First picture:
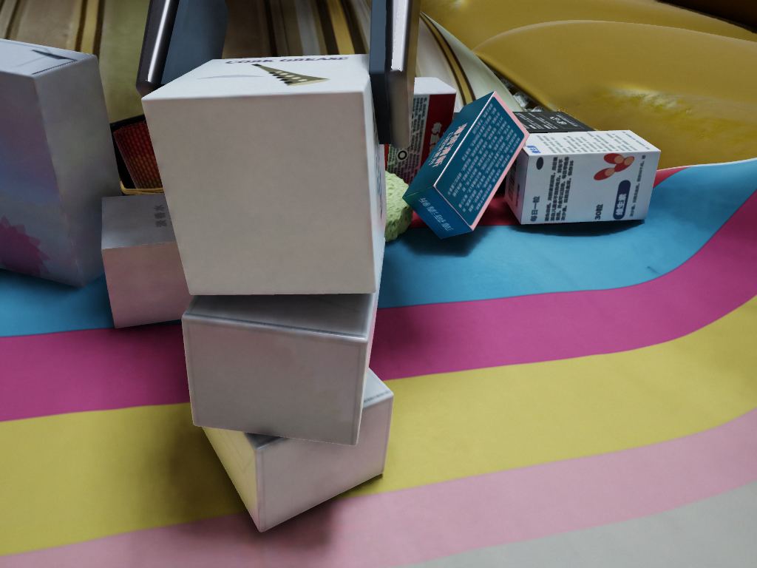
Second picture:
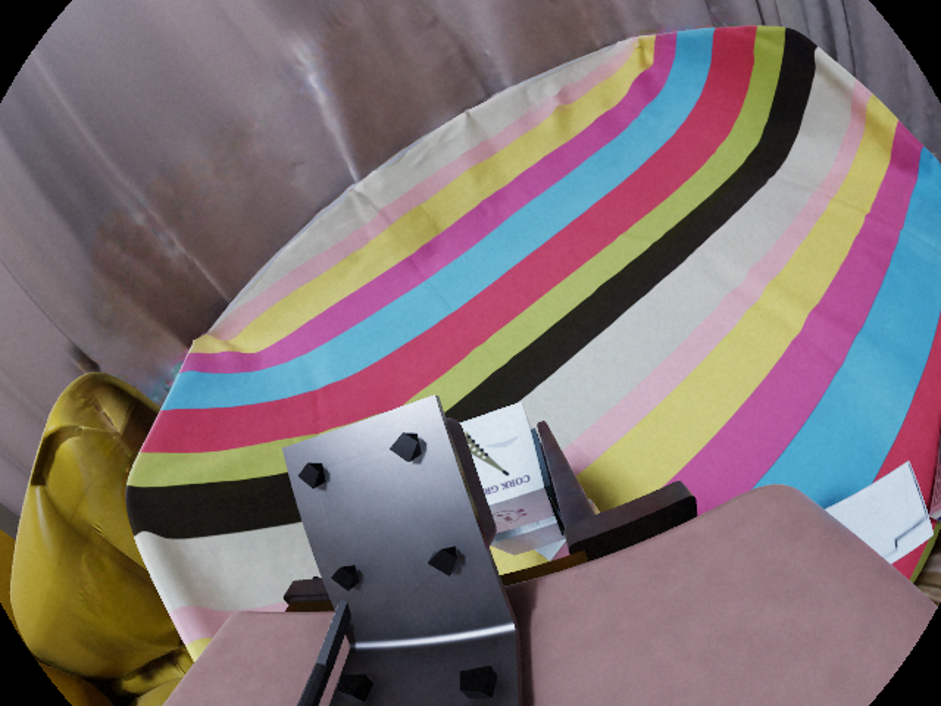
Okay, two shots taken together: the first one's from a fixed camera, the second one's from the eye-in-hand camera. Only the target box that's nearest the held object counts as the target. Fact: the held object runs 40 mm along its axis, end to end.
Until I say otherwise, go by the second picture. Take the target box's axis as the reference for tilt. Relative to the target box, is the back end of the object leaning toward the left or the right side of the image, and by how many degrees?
Toward the right side, 9 degrees
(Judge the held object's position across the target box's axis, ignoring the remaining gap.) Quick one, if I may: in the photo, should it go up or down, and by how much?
Up, 1 mm
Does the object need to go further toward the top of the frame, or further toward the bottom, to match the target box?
Further toward the top
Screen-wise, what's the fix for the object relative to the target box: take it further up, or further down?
Take it further up on the screen.
